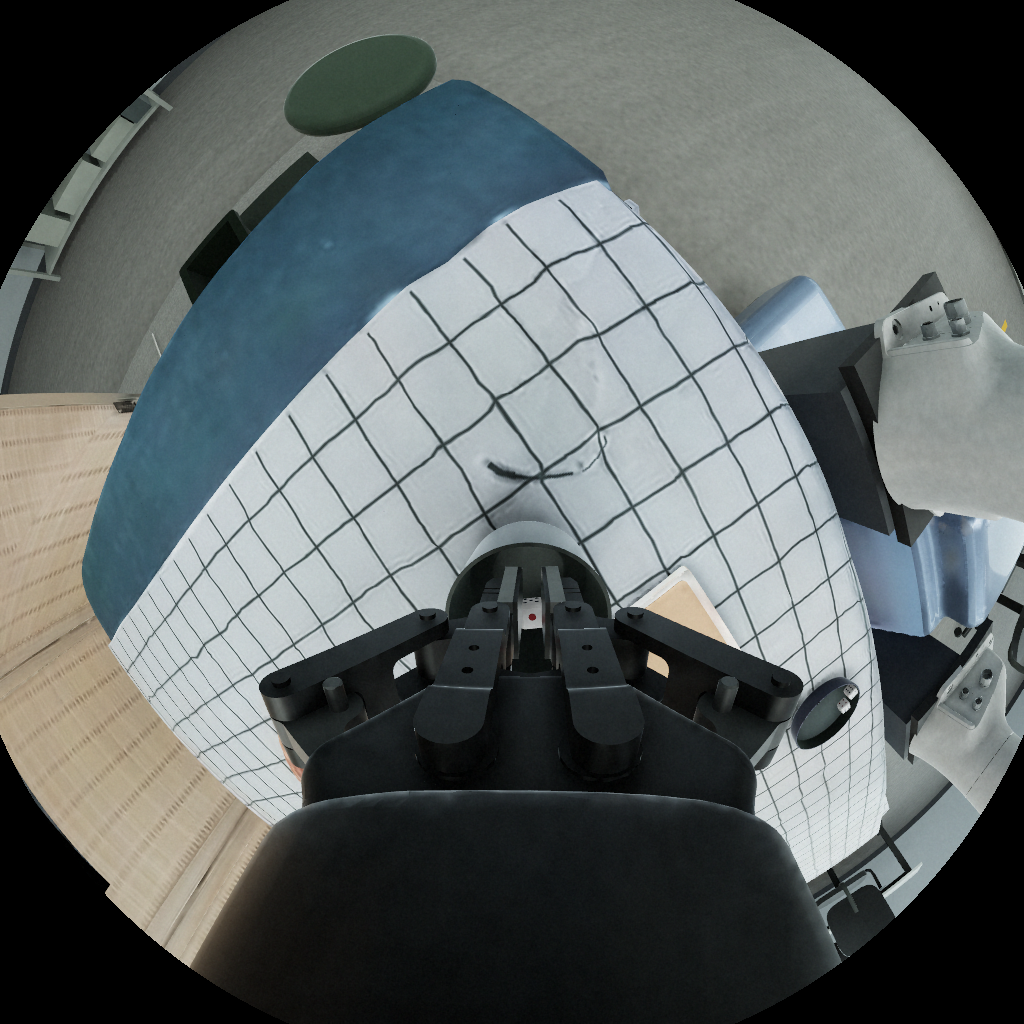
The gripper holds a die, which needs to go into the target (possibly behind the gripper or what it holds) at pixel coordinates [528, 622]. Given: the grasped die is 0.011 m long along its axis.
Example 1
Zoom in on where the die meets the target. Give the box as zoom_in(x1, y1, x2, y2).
zoom_in(360, 440, 660, 740)
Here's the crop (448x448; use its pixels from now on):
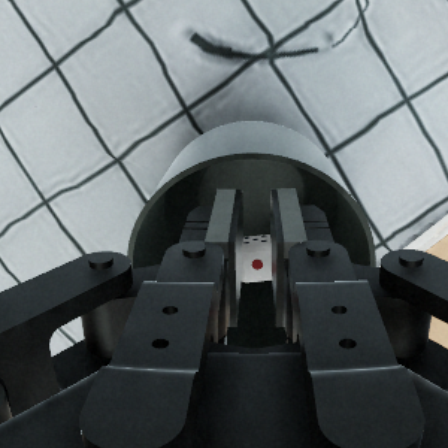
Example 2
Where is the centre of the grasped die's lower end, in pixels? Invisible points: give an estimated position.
(257,252)
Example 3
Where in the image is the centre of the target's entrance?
(251,272)
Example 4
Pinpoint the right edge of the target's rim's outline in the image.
(370,268)
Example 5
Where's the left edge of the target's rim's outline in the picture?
(132,271)
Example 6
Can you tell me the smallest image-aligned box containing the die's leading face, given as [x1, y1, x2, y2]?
[236, 232, 278, 271]
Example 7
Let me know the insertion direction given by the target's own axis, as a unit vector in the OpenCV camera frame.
[0.04, -0.22, 0.98]
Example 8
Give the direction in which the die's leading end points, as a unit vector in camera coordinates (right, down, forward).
[0.06, -0.05, 1.00]
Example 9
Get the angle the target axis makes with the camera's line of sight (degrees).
29
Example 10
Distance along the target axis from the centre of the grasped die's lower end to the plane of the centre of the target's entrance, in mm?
0.7 mm
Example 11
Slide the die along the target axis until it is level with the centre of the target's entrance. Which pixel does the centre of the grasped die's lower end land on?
(257,251)
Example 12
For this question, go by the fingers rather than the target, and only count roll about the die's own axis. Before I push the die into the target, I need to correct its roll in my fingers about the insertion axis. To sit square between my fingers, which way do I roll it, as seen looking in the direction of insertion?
Clockwise
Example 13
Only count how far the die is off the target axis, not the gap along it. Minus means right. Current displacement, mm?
-2.0 mm
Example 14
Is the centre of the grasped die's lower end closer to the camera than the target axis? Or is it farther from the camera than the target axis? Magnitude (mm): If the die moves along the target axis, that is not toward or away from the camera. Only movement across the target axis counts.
7.2 mm closer
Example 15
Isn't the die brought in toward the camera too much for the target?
Yes
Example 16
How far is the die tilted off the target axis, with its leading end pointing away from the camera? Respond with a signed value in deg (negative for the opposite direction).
9
